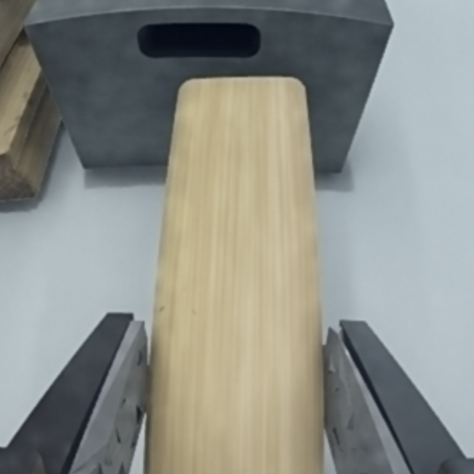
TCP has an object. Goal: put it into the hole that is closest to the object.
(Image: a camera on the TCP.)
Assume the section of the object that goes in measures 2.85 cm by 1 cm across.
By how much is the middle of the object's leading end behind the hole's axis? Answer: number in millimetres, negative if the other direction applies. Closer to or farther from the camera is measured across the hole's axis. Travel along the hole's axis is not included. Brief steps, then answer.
Leading end at (242, 90), hole at (198, 40)
Gap along the axis ≈ 13.9 mm
Pushed straight in, it lands at (243, 55)
Its miss has a component of 12.5 px away from the viewer
Scale that way ≈ 3.04 px/mm
Offset = 12.5 / 3.04 = 4.1 mm
Final answer: 4.1
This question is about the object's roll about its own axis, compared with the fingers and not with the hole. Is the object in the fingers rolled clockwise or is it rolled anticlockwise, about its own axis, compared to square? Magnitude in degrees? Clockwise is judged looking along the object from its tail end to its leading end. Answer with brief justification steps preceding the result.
Across its leading end, its midline runs from (181, 92) to (303, 90)
Square in the fingers, that would run from (180, 89) to (303, 94)
So it's rolled about 5° anticlockwise
Final answer: Anticlockwise, 5 degrees
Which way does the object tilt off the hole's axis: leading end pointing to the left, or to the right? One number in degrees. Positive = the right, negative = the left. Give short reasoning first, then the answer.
Leading end at (242, 90)
50 mm back along its center line: (237, 282)
If it were straight, that would be at (236, 283)
The difference has a component of 1.3 px to the right
At about 5.69 px/mm, that's 1.3 / 5.69 = 0.2 mm
Its tail end leans asin(0.2 / 50) = 0° that way
Final answer: 0
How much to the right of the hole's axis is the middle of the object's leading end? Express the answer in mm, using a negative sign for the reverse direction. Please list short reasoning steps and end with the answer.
Leading end at (242, 90), hole at (198, 40)
Gap along the axis ≈ 13.9 mm
Pushed straight in, it lands at (243, 55)
Its miss has a component of 45.5 px to the right
Scale that way ≈ 4.12 px/mm
Offset = 45.5 / 4.12 = 11.0 mm
Final answer: 11.0
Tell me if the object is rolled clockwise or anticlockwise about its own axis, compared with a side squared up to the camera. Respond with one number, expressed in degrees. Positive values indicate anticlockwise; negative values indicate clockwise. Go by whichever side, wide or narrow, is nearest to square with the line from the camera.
3
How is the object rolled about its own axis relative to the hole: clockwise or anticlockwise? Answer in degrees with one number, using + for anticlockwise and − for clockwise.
4
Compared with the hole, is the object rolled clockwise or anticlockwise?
Anticlockwise
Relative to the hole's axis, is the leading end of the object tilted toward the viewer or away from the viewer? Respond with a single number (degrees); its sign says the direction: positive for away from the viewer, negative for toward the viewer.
1
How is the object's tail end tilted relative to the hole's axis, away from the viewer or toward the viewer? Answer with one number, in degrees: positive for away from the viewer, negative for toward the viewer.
-1
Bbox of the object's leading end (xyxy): [180, 74, 303, 106]
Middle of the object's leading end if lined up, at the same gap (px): (194, 74)
